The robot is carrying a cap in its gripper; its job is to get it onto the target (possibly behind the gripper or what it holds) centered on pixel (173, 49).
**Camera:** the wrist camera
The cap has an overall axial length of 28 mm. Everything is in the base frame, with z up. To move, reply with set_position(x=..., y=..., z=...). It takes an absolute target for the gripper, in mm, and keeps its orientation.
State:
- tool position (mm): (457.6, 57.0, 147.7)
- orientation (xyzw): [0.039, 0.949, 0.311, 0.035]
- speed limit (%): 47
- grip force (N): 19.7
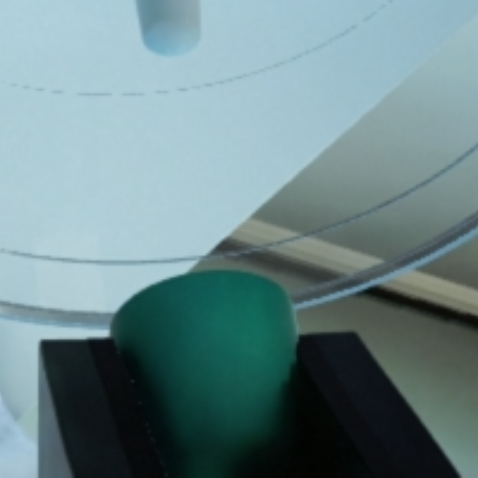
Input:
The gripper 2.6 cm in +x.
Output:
set_position(x=483.6, y=57.0, z=147.7)
